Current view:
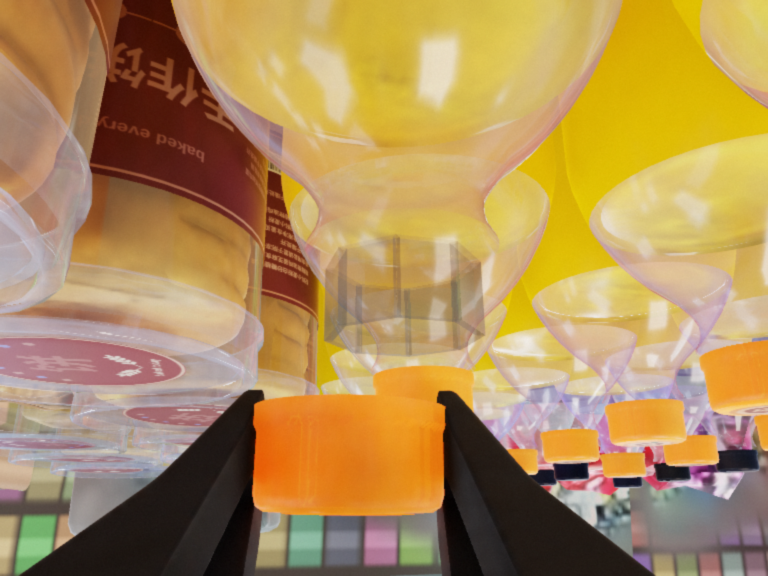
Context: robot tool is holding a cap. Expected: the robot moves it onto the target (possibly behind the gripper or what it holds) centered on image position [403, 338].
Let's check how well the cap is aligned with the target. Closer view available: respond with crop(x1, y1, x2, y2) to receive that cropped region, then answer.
crop(70, 106, 540, 576)
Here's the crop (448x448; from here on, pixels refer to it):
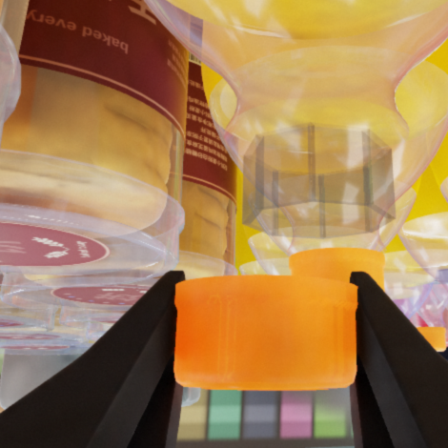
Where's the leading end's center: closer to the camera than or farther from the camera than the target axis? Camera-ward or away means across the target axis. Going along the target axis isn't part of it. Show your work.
Leading end at (267, 288), target at (318, 221)
Gap along the axis ≈ 10.5 mm
Pushed straight on, it lands at (267, 230)
Its miss has a component of 8.2 px farther from the camera
Scale that way ≈ 1.44 px/mm
Offset = 8.2 / 1.44 = 5.7 mm
So: farther
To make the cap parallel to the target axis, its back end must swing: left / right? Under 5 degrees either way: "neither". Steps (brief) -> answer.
Leading end at (267, 288)
10 mm back along its center line: (266, 348)
If it were straight, that would be at (267, 348)
The difference has a component of 1.0 px left
At about 5.93 px/mm, that's 1.0 / 5.93 = 0.2 mm
Its back end leans asin(0.2 / 10) = 1° that way, so its leading end points right
So: neither
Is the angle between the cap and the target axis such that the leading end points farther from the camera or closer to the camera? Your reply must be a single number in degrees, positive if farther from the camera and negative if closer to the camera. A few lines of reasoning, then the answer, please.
If it were straight, the cap would be seen about 81° from end-on
It's seen about 83° from end-on
Its back end leans 83 - 81 = 2° farther from the camera, so its leading end points closer to the camera
So: -2
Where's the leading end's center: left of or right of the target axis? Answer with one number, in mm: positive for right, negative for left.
-8.8
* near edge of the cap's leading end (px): (263, 274)
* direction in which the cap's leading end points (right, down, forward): [0.01, -0.95, 0.31]
